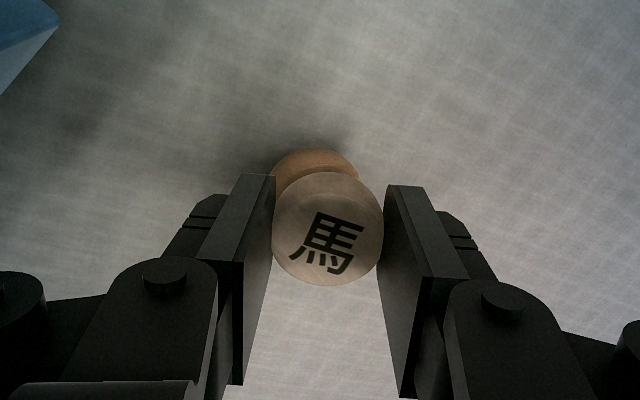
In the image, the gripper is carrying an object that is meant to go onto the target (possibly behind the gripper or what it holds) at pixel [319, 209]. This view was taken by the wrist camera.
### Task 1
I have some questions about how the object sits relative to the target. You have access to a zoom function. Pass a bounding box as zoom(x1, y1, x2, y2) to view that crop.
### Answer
zoom(260, 150, 470, 360)
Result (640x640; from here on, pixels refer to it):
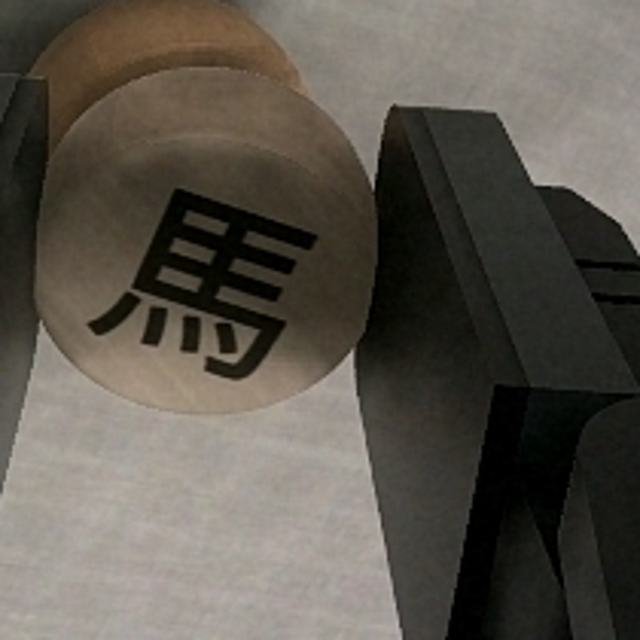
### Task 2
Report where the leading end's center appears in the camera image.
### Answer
x=206, y=205
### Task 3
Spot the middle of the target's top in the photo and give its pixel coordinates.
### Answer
x=180, y=181
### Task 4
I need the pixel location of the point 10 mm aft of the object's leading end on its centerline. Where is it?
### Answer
x=203, y=283
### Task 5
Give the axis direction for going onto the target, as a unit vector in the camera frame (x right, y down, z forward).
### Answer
[-0.22, -0.53, 0.82]
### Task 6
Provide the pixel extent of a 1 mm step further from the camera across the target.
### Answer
10.0
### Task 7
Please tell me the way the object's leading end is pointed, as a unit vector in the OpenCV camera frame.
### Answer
[0.03, -0.51, 0.86]
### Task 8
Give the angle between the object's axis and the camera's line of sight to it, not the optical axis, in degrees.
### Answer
33°
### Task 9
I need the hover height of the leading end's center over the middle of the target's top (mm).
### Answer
7 mm
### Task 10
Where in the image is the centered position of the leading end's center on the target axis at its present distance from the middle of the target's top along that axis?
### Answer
x=201, y=234
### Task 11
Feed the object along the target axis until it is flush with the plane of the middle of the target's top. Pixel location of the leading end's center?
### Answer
x=184, y=152
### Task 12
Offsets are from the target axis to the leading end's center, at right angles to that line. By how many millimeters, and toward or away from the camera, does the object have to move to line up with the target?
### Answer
2 mm away from the camera.
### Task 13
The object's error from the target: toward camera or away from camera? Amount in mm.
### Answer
Toward camera, 2 mm.
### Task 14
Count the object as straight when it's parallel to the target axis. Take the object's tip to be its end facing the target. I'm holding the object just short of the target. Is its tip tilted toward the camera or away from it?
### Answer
Away from the camera.
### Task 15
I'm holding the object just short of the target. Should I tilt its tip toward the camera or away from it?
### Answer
Toward the camera.
